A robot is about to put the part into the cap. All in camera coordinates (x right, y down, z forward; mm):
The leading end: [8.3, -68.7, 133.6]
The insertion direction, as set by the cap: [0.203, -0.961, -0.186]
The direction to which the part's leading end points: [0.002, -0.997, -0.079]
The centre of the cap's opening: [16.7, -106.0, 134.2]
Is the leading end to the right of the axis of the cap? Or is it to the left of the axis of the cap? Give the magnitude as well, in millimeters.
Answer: left, 0.9 mm
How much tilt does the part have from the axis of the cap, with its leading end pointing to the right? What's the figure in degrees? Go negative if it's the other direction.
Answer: -11.6
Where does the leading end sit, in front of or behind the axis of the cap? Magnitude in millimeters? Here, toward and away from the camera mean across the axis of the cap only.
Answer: in front, 7.7 mm
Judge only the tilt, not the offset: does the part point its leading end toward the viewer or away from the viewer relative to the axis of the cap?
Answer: away
